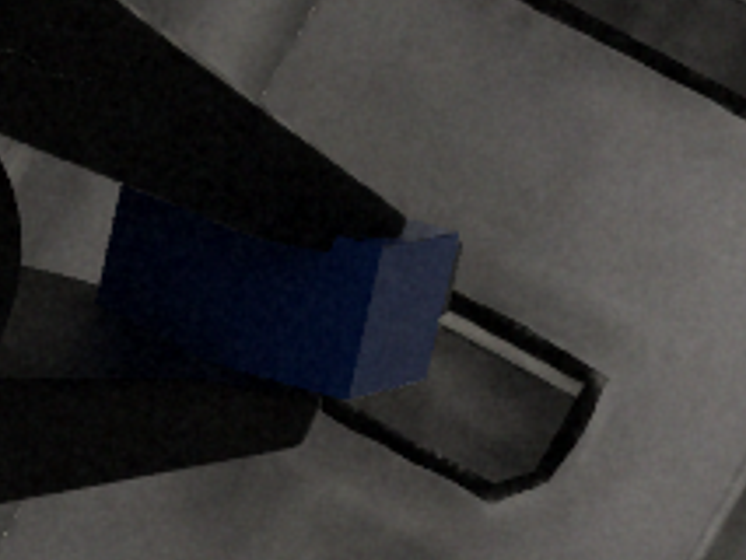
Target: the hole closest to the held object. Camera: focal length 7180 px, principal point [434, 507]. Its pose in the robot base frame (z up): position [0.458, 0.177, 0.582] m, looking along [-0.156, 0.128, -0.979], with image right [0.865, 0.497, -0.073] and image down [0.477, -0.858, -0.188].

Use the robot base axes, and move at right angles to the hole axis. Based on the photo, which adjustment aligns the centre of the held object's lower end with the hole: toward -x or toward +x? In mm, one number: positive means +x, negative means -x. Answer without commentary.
6
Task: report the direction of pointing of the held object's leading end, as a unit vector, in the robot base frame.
[0.08, 0.37, -0.93]
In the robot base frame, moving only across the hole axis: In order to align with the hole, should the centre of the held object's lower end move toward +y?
no
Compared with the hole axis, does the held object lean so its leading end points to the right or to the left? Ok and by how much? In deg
15° right
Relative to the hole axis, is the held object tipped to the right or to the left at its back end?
left
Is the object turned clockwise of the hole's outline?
No.
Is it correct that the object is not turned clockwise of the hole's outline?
Yes
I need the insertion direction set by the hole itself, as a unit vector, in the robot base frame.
[0.00, 0.00, -1.00]
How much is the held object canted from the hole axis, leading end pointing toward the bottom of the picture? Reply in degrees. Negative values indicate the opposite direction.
-16
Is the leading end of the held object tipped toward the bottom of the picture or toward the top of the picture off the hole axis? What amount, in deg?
16° up
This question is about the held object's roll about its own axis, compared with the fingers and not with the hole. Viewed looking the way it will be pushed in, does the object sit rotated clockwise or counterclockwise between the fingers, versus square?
counterclockwise
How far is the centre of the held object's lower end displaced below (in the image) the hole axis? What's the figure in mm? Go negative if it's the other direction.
-4
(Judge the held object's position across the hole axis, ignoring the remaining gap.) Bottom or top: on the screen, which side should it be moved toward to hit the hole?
bottom
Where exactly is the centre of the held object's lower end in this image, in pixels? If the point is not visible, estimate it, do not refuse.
[353, 263]
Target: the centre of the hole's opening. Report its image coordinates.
[444, 381]
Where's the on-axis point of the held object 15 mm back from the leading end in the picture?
[288, 277]
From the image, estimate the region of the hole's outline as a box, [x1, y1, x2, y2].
[324, 271, 581, 481]
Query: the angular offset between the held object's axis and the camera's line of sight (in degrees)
20
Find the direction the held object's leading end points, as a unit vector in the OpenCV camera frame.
[0.32, -0.10, 0.94]
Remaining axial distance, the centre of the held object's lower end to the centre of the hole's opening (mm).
Can't tell exactly when looking along the axis: about 0 to 53 mm. A look from the side would settle it.
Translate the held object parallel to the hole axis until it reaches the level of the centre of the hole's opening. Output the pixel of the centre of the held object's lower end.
[381, 335]
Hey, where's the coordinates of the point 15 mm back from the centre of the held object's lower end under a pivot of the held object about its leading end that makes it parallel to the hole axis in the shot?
[337, 219]
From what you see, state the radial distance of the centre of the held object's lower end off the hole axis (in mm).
6
